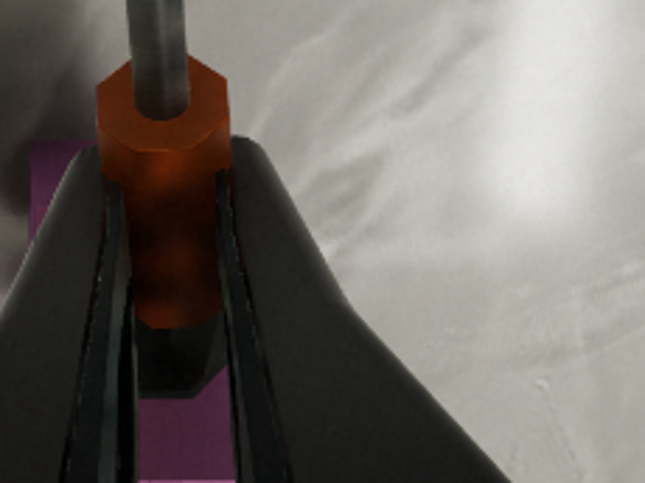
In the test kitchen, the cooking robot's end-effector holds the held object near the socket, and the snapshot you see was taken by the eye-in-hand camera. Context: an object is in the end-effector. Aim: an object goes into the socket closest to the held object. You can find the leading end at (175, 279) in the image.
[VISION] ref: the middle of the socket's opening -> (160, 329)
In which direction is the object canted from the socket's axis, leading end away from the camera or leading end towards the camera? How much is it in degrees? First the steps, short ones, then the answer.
If it were straight, the object would be seen about 23° from end-on
It's seen about 37° from end-on
Its tail end leans 37 - 23 = 14° away from the camera, so its leading end points towards the camera
So: towards, 14 deg
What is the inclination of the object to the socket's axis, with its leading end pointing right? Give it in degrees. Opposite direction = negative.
9
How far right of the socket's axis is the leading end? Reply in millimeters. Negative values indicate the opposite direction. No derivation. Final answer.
0.6
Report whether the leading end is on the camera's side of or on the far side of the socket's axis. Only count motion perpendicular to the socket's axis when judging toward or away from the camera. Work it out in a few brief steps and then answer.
Leading end at (175, 279), socket at (160, 329)
Gap along the axis ≈ 20.2 mm
Pushed straight in, it lands at (162, 351)
Its miss has a component of 20.6 px towards the camera
Scale that way ≈ 8.66 px/mm
Offset = 20.6 / 8.66 = 2.4 mm
So: camera's side
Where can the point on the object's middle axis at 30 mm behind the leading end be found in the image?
(160, 73)
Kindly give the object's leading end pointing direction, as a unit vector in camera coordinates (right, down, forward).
[0.07, 0.72, 0.69]
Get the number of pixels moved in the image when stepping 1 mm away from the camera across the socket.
8.6
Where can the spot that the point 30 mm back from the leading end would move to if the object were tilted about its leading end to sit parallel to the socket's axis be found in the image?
(201, 145)
